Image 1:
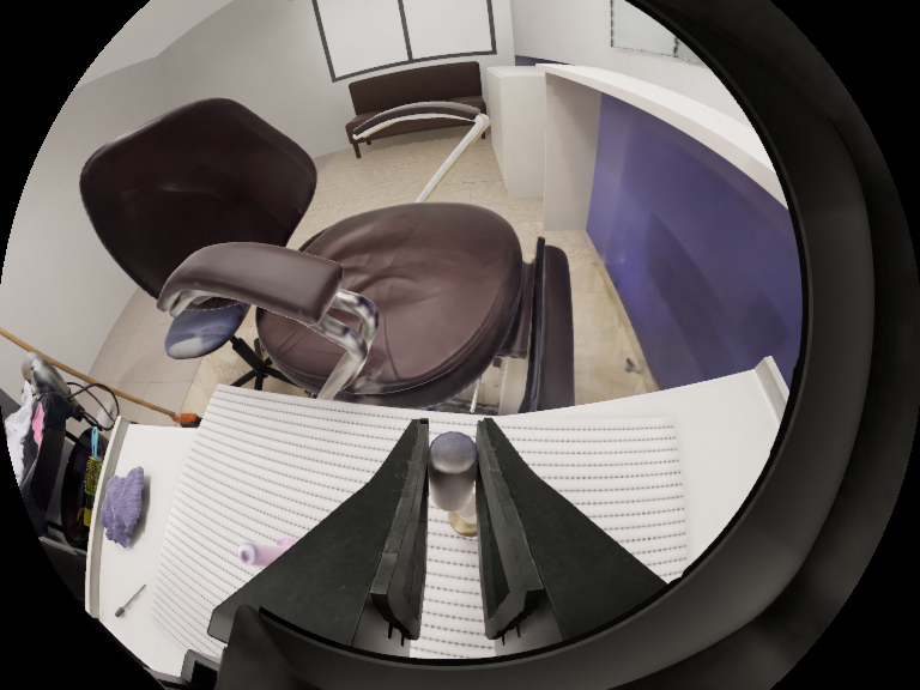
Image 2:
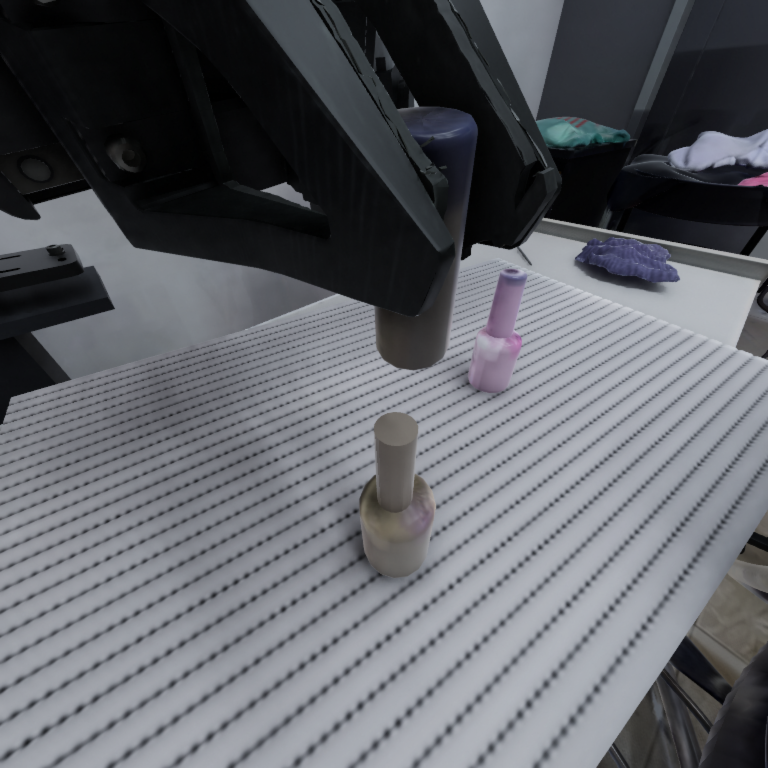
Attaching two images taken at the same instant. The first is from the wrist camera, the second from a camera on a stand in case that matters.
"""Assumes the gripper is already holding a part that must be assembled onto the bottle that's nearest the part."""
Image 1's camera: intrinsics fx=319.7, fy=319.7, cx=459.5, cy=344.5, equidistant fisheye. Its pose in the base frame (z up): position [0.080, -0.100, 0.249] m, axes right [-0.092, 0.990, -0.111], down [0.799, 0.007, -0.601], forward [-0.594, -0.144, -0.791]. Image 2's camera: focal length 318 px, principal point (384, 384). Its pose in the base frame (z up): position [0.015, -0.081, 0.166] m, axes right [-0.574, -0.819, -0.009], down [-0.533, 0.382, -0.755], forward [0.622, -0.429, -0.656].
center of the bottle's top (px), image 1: (466, 504)
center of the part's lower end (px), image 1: (451, 493)
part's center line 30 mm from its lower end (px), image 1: (452, 463)
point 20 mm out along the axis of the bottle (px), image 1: (462, 497)
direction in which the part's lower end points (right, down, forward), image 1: [-0.03, 0.70, 0.71]
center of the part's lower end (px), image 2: (412, 345)
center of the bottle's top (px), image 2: (396, 428)
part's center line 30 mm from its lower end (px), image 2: (418, 194)
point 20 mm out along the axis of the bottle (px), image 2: (397, 368)
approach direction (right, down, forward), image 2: [0.01, 0.76, 0.66]
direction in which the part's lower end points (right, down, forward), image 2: [0.04, 0.62, 0.79]
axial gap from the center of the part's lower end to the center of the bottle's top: 0.025 m
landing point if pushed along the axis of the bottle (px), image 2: (407, 423)
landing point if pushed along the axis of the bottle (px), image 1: (459, 503)
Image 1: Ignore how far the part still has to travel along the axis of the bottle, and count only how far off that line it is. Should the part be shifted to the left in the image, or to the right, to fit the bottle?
It should be shifted to the right.
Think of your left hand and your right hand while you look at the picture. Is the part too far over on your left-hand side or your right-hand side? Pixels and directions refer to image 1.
It's too far over on the left-hand side.
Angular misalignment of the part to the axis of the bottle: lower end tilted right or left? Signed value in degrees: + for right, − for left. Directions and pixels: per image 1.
-8
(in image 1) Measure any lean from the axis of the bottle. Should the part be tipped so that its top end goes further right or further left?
left
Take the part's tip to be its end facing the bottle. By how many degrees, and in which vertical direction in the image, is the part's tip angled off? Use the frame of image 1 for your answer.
7° down
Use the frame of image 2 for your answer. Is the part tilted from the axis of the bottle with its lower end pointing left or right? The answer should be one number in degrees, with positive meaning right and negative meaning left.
1
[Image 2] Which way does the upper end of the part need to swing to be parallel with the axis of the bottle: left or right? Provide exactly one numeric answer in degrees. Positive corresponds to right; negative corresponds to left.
1
